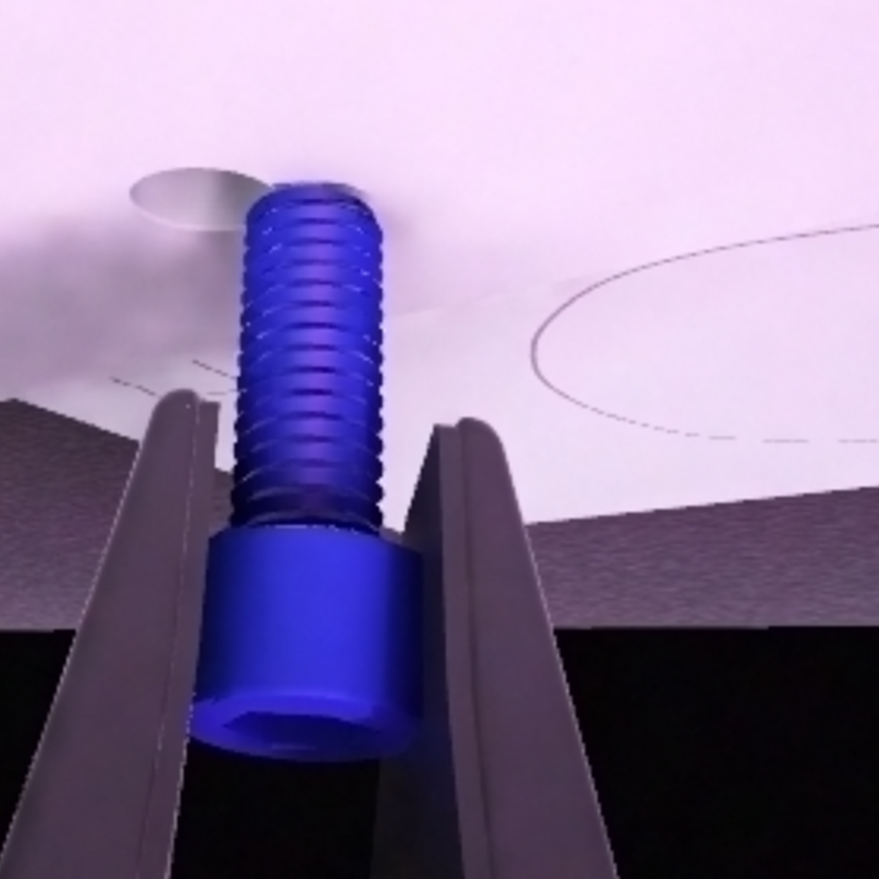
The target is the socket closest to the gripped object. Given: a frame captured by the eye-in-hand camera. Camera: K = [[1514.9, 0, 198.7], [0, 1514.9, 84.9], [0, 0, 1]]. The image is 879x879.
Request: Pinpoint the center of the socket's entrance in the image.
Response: (205, 202)
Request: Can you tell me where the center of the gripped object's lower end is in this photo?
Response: (314, 223)
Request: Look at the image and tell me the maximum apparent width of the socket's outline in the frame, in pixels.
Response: 149 px
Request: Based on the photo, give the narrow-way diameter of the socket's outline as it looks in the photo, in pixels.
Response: 60 px
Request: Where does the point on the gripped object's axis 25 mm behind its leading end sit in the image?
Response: (302, 670)
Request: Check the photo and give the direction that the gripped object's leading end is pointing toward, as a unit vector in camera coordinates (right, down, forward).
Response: [0.07, -0.81, 0.59]
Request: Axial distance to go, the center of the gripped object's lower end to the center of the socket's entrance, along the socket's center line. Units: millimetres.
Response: 1.3 mm
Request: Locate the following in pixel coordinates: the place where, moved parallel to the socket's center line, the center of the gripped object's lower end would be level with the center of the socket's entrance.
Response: (314, 202)
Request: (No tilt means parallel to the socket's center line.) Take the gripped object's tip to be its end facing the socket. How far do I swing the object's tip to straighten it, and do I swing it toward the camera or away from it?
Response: 7.9°, toward the camera
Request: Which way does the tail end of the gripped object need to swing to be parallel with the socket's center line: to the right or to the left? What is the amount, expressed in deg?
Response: right, 0.1°
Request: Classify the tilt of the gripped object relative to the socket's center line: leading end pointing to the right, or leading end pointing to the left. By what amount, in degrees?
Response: right, 0.1°
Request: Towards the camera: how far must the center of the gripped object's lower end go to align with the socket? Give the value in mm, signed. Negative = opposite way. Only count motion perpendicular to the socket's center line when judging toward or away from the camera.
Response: -0.7
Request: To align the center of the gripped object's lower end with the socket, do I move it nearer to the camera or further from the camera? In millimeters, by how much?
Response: further, 0.7 mm
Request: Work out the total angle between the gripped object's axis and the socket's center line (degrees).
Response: 7.9°
